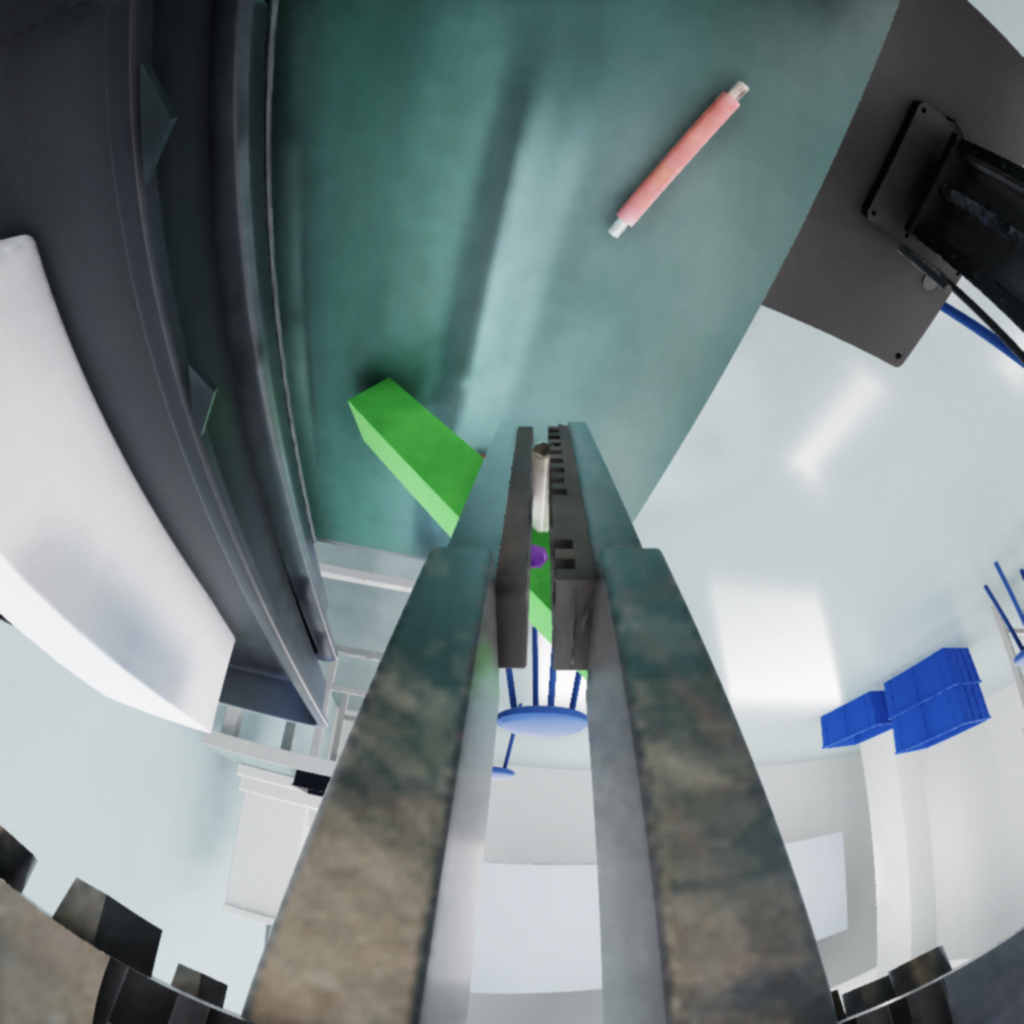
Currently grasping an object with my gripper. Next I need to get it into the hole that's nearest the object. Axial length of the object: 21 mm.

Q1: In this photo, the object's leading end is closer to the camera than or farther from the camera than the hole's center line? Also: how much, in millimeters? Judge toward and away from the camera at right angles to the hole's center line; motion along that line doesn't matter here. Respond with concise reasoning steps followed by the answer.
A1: Leading end at [542, 524], hole at [533, 556]
Gap along the axis ≈ 5.9 mm
Pushed straight in, it lands at [543, 541]
Its miss has a component of 13.7 px farther from the camera
Scale that way ≈ 3.94 px/mm
Offset = 13.7 / 3.94 = 3.5 mm
Answer: farther, 3.5 mm

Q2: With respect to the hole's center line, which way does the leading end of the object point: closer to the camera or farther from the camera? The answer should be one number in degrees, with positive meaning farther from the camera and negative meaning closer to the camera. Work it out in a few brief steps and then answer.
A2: Leading end at [542, 524]
20 mm back along its center line: [543, 453]
If it were straight, that would be at [535, 452]
The difference has a component of 1.6 px closer to the camera
At about 4.09 px/mm, that's 1.6 / 4.09 = 0.4 mm
Its tail end leans asin(0.4 / 20) = 1° that way, so its leading end points farther from the camera
Answer: 1

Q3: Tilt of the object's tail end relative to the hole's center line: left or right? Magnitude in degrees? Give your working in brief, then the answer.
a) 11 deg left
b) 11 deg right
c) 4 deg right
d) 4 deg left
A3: Leading end at [542, 524]
20 mm back along its center line: [543, 453]
If it were straight, that would be at [535, 452]
The difference has a component of 7.5 px right
At about 5.89 px/mm, that's 7.5 / 5.89 = 1.3 mm
Its tail end leans asin(1.3 / 20) = 4° that way, so its leading end points left
Answer: c

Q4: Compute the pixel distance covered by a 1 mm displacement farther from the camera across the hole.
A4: 4.0

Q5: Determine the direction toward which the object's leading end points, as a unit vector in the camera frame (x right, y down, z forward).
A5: [0.04, 0.62, 0.78]
